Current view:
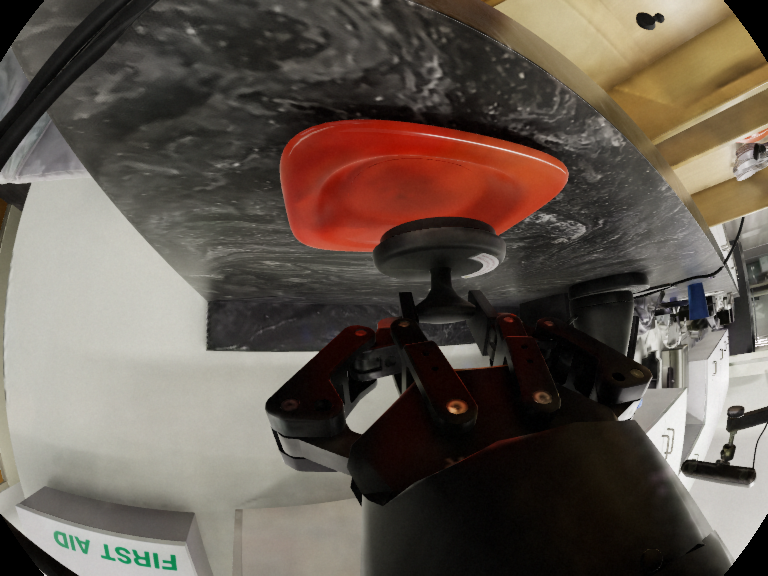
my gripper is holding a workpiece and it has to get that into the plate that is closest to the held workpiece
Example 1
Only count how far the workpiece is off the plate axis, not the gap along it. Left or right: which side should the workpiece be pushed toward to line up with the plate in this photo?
left
